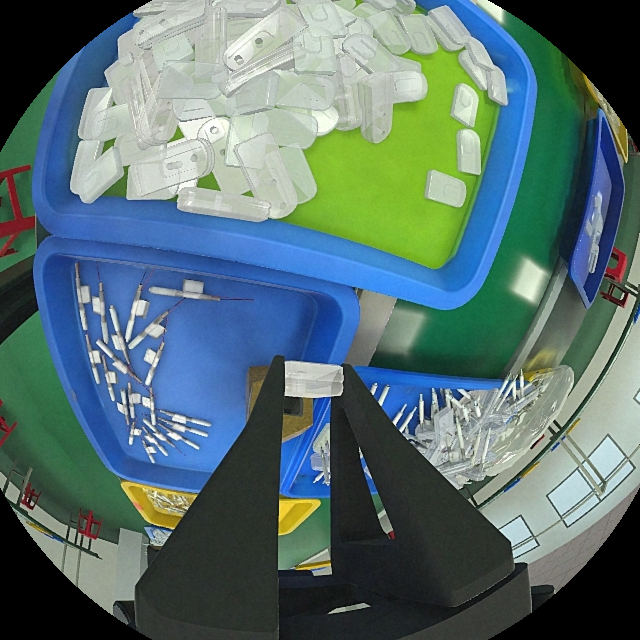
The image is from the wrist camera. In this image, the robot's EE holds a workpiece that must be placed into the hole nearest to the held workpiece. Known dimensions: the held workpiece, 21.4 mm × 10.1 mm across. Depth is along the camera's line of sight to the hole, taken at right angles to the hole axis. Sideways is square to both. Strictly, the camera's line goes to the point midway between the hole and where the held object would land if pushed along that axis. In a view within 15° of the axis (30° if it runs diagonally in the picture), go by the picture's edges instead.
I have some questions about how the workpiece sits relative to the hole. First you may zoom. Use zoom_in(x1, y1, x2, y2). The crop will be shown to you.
zoom_in(180, 260, 360, 440)
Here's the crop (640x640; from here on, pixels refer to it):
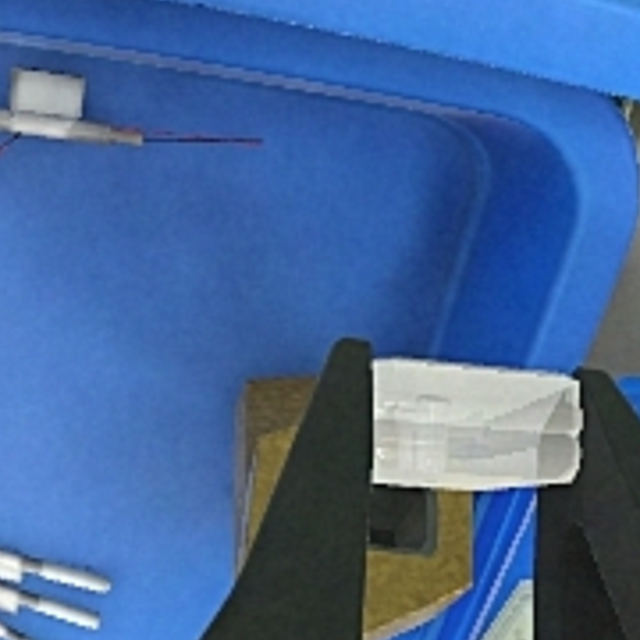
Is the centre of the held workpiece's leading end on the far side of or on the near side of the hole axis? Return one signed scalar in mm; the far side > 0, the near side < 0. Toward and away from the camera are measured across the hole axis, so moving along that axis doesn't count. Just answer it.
-2.8
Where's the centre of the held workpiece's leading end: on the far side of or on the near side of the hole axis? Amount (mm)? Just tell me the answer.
near side, 2.8 mm
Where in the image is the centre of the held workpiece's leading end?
(405, 450)
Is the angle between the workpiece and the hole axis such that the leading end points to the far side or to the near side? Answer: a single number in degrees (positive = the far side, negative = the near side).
19
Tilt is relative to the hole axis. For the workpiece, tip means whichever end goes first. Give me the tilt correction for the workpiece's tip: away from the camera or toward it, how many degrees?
Toward the camera, 19°
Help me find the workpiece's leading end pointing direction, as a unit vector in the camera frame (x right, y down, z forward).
[-0.24, 0.32, 0.92]
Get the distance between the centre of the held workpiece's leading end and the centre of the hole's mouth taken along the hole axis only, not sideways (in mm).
36.0 mm
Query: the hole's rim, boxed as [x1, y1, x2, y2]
[296, 471, 428, 550]
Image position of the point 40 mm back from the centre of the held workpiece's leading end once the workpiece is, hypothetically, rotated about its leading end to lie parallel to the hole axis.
(492, 306)
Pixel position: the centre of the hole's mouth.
(364, 511)
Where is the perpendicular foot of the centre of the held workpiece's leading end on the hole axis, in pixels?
(410, 433)
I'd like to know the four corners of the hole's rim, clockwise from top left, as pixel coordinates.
(302, 471), (428, 488), (426, 550), (296, 534)
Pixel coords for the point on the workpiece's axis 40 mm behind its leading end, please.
(460, 427)
